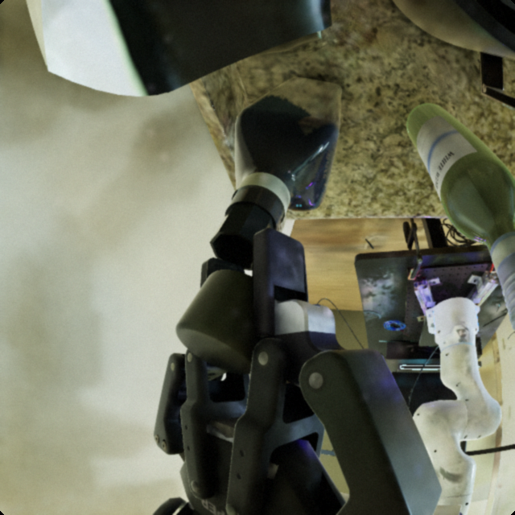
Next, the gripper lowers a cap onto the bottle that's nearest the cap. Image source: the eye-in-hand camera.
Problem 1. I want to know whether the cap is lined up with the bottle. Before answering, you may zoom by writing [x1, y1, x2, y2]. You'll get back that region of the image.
[160, 210, 380, 430]
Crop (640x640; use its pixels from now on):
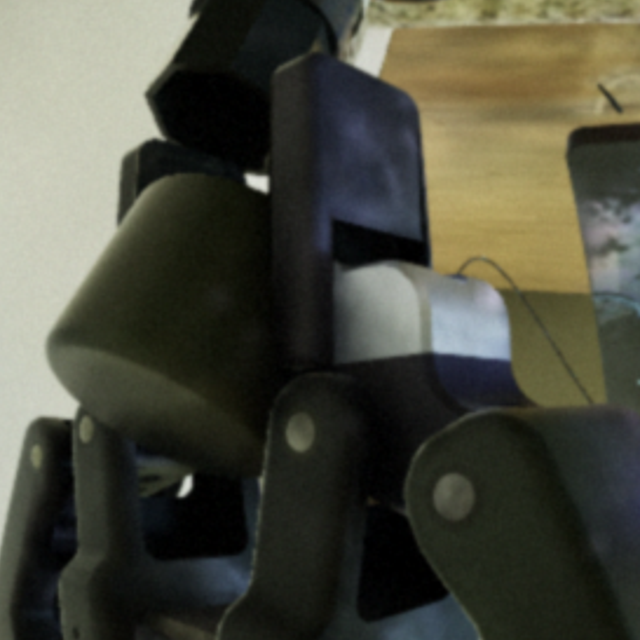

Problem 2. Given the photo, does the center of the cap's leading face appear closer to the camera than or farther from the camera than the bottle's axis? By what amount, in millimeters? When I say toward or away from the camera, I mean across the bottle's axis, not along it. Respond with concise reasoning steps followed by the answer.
Leading end at (240, 258), bottle at (219, 123)
Gap along the axis ≈ 23.9 mm
Pushed straight on, it lands at (292, 132)
Its miss has a component of 22.4 px closer to the camera
Scale that way ≈ 3.9 px/mm
Offset = 22.4 / 3.9 = 5.7 mm
Answer: 5.7 mm closer

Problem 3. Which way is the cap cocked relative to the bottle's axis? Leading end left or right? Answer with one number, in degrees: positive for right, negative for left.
5

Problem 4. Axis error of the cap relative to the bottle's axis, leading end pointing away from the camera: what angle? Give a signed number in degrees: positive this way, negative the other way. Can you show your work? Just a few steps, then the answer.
Leading end at (240, 258)
20 mm back along its center line: (176, 379)
If it were straight, that would be at (187, 388)
The difference has a component of 2.9 px closer to the camera
At about 2.39 px/mm, that's 2.9 / 2.39 = 1.2 mm
Its tail end leans asin(1.2 / 20) = 3° that way, so its leading end points farther from the camera
Answer: 3

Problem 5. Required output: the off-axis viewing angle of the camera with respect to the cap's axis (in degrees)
58
